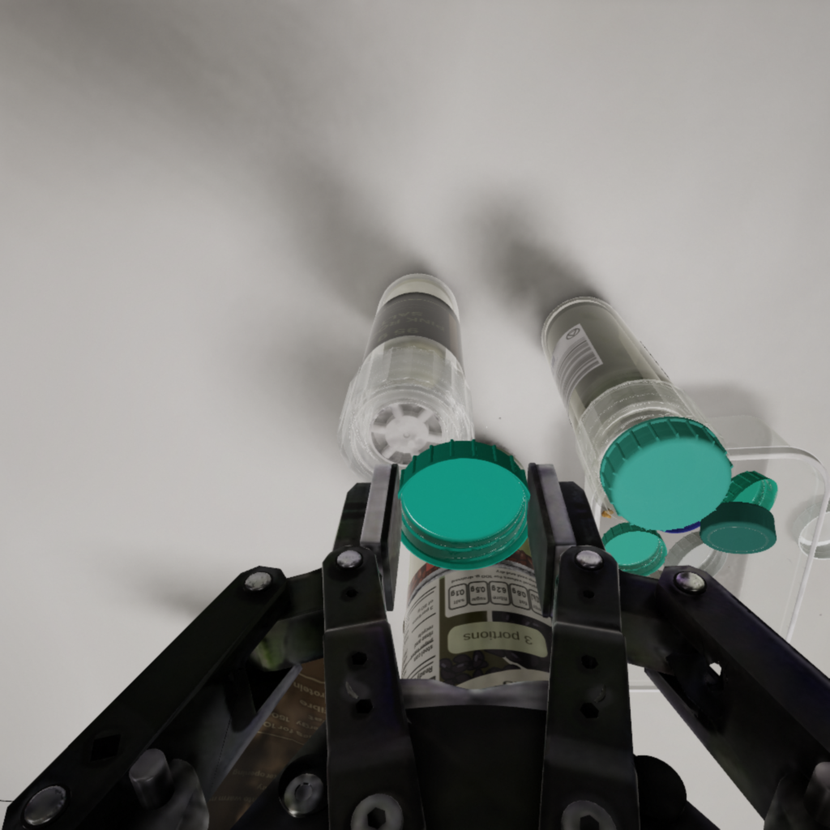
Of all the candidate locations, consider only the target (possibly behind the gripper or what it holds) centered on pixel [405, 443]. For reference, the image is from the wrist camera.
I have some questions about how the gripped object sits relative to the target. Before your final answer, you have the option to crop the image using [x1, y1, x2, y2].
[210, 300, 560, 650]
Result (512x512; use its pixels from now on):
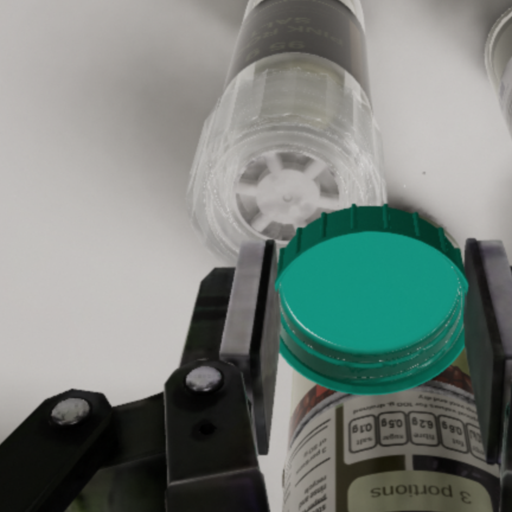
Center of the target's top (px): x=286, y=210
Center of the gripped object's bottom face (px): x=368, y=280
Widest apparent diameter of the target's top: 163 px
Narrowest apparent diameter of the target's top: 136 px
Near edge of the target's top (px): x=285, y=137
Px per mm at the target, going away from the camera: 3.7
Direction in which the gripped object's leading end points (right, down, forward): [0.05, -0.51, 0.86]
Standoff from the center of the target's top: 25.3 mm
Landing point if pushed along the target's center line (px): x=365, y=213
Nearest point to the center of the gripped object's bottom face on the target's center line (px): x=279, y=276
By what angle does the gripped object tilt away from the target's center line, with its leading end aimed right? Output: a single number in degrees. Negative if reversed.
+0.6
